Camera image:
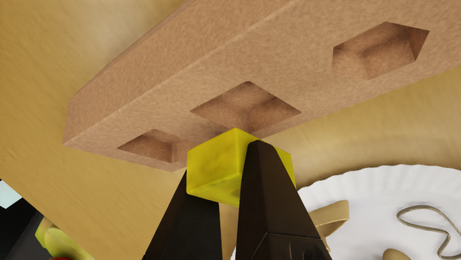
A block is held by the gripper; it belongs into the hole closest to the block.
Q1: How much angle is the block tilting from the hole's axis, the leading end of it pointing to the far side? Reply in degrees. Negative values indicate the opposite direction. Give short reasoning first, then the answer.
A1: Leading end at (239, 151)
10 mm back along its center line: (239, 175)
If it were straight, that would be at (241, 176)
The difference has a component of 0.6 px to the near side
At about 0.76 px/mm, that's 0.6 / 0.76 = 0.8 mm
Its rear end leans asin(0.8 / 10) = 5° that way, so its leading end points to the far side
=> 5

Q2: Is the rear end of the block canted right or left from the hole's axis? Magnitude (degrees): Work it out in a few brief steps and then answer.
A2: Leading end at (239, 151)
10 mm back along its center line: (239, 175)
If it were straight, that would be at (241, 176)
The difference has a component of 1.4 px left
At about 2.65 px/mm, that's 1.4 / 2.65 = 0.5 mm
Its rear end leans asin(0.5 / 10) = 3° that way, so its leading end points right
=> left, 3°

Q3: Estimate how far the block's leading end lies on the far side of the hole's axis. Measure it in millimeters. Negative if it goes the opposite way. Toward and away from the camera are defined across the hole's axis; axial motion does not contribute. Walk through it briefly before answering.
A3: Leading end at (239, 151), hole at (246, 111)
Gap along the axis ≈ 11.8 mm
Pushed straight in, it lands at (237, 124)
Its miss has a component of 11.5 px to the far side
Scale that way ≈ 1.12 px/mm
Offset = 11.5 / 1.12 = 10.3 mm
=> 10.3

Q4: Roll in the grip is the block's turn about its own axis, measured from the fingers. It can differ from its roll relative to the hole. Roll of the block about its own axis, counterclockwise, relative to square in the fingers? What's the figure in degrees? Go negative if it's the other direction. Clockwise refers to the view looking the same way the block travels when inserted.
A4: 3
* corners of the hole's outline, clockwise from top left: (187, 111), (248, 80), (303, 112), (245, 135)
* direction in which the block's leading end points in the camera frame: [0.01, -0.88, 0.48]
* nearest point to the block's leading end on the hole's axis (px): (249, 140)
